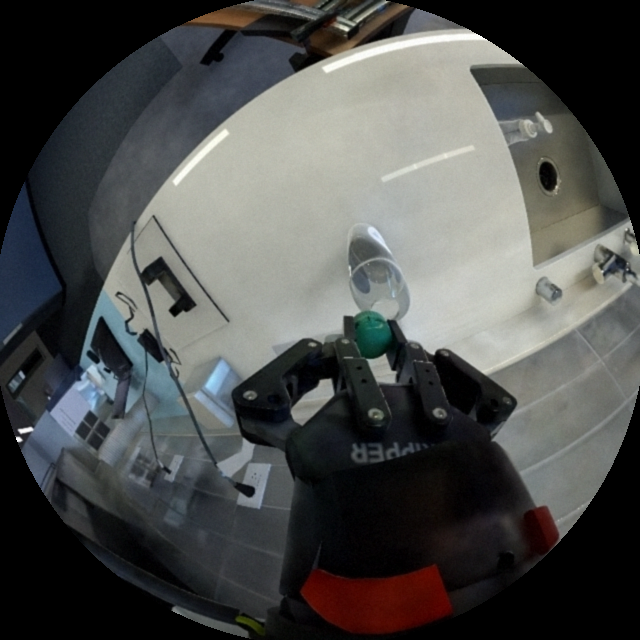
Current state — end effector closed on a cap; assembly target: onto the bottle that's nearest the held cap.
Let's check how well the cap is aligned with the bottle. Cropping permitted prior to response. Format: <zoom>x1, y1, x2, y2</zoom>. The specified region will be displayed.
<zoom>310, 270, 410, 370</zoom>
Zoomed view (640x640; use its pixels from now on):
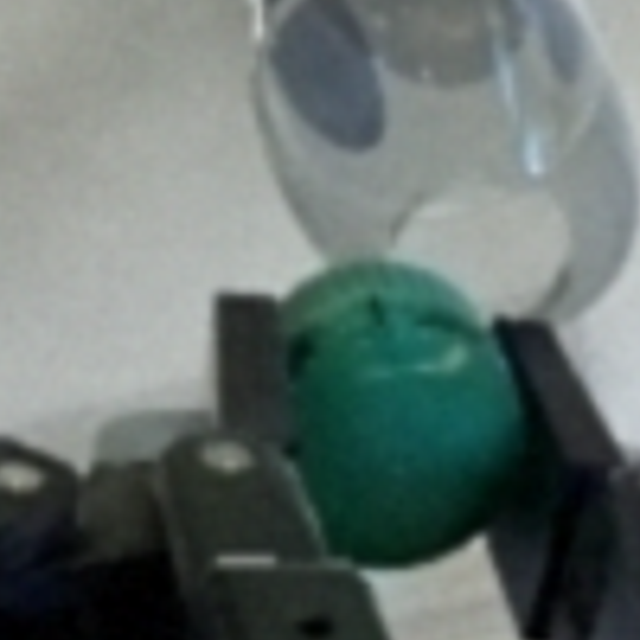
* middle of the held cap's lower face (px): [370, 377]
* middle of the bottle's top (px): [477, 249]
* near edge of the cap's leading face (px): [347, 261]
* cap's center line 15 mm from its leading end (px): [389, 433]
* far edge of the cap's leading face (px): [391, 486]
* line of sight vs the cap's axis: 25 degrees
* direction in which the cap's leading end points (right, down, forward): [0.06, -0.37, 0.93]
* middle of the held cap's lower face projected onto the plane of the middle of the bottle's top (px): [362, 285]
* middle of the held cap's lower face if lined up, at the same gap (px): [497, 339]
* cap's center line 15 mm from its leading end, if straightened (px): [377, 458]
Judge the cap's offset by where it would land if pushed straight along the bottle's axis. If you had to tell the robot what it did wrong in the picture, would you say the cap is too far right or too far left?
I'd say it's too far left.
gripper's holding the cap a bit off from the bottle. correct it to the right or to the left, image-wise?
to the right
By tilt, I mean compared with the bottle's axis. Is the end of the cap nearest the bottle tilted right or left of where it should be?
left
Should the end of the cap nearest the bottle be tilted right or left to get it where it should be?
right
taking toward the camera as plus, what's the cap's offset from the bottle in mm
-2.6 mm
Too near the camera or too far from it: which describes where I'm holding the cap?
Too far from it.
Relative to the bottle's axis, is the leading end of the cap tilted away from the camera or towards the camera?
away
